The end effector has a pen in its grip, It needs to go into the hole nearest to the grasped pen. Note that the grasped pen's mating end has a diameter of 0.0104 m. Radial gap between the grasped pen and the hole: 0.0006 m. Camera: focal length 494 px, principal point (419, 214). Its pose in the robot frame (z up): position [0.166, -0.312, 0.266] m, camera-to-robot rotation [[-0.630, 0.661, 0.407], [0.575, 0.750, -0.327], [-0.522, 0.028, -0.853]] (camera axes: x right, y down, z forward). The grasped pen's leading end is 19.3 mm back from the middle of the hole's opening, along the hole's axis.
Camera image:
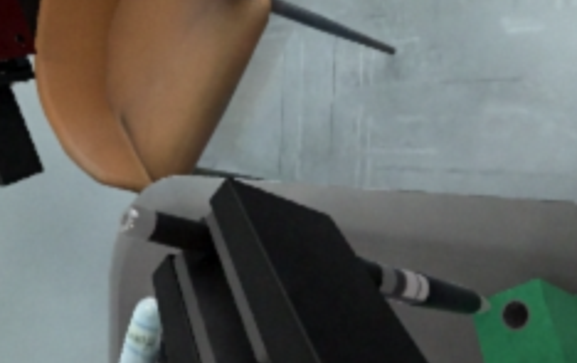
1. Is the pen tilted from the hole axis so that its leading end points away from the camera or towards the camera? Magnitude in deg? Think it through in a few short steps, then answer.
Leading end at (488, 306)
50 mm back along its center line: (420, 290)
If it were straight, that would be at (419, 285)
The difference has a component of 2.3 px towards the camera
At about 2.46 px/mm, that's 2.3 / 2.46 = 0.9 mm
Its rear end leans asin(0.9 / 50) = 1° that way, so its leading end points away from the camera
Answer: 1° away
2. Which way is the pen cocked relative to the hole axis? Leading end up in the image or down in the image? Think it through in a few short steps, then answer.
Leading end at (488, 306)
50 mm back along its center line: (420, 290)
If it were straight, that would be at (419, 285)
The difference has a component of 4.7 px down in the image
At about 3.08 px/mm, that's 4.7 / 3.08 = 1.5 mm
Its rear end leans asin(1.5 / 50) = 2° that way, so its leading end points up in the image
Answer: up
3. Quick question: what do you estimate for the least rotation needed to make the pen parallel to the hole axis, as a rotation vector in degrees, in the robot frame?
[2, -1, 0]
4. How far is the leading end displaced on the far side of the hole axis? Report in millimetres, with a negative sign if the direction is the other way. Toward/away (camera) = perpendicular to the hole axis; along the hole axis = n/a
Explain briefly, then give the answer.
Leading end at (488, 306), hole at (515, 314)
Gap along the axis ≈ 19.3 mm
Pushed straight in, it lands at (508, 313)
Its miss has a component of 7.0 px away from the camera
Scale that way ≈ 2.13 px/mm
Offset = 7.0 / 2.13 = 3.3 mm
Answer: 3.3
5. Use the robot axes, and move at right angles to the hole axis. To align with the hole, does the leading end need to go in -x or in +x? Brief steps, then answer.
Move down in the image ≈ -0.1 mm, along [0.76, 0.58, 0.29]
Move away from the camera ≈ -3.3 mm, along [0.64, -0.76, -0.13]
x: -0.1 × 0.76 + -3.3 × 0.64 = -2.2 mm
Answer: -x
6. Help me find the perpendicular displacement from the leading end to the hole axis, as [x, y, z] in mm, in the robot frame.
[-2.2, 2.4, 0.4]
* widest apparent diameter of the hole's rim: 27 px
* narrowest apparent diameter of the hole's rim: 25 px
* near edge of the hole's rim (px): (527, 318)
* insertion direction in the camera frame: [0.57, 0.29, 0.77]
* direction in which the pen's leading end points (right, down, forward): [0.56, 0.25, 0.79]
